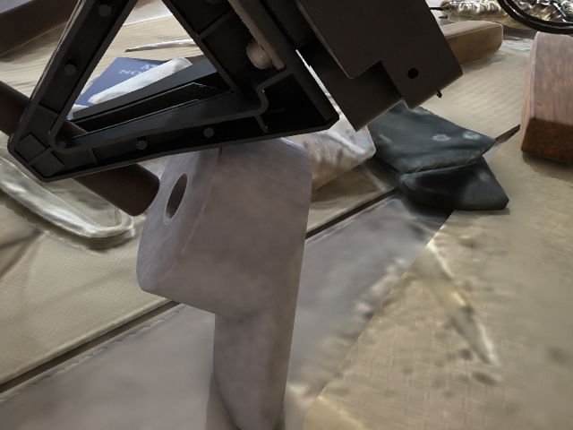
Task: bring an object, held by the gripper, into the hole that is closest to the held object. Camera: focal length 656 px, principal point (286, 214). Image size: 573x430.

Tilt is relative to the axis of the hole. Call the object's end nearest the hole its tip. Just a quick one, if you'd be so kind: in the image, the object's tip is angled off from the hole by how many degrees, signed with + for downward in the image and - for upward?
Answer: +11°
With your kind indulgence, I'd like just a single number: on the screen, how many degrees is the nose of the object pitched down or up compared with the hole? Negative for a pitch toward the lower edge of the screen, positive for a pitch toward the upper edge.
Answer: -11°
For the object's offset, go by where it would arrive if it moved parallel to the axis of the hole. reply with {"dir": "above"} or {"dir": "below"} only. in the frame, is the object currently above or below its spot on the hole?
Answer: {"dir": "below"}
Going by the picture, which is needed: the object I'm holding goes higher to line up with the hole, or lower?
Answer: higher
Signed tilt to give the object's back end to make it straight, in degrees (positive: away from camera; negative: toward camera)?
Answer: +6°
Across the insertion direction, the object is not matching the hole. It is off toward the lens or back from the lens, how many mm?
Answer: Toward the lens, 2.1 mm.
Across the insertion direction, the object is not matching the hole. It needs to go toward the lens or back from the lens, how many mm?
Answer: Back from the lens, 2.1 mm.
